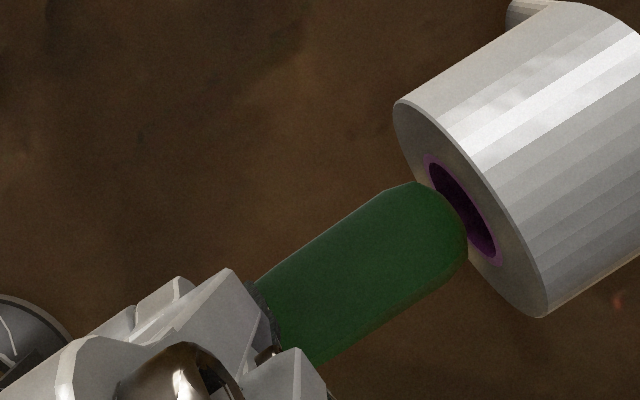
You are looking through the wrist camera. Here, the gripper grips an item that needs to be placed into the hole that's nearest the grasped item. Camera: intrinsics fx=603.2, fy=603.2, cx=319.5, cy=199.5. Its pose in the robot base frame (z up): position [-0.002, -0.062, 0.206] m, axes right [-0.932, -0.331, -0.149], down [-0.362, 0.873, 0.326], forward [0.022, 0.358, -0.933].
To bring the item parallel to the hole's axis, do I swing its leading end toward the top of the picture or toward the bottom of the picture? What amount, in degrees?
down, 1 degree

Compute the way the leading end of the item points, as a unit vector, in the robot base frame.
[-0.59, -0.74, -0.33]

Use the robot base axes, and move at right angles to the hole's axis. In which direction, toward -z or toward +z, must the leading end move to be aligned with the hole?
-z
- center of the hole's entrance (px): (461, 210)
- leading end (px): (451, 213)
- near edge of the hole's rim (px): (472, 202)
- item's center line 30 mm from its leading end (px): (339, 286)
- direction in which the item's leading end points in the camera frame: [0.84, -0.54, 0.03]
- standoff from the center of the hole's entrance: 2.5 mm
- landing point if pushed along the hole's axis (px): (460, 207)
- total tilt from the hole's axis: 1 degree
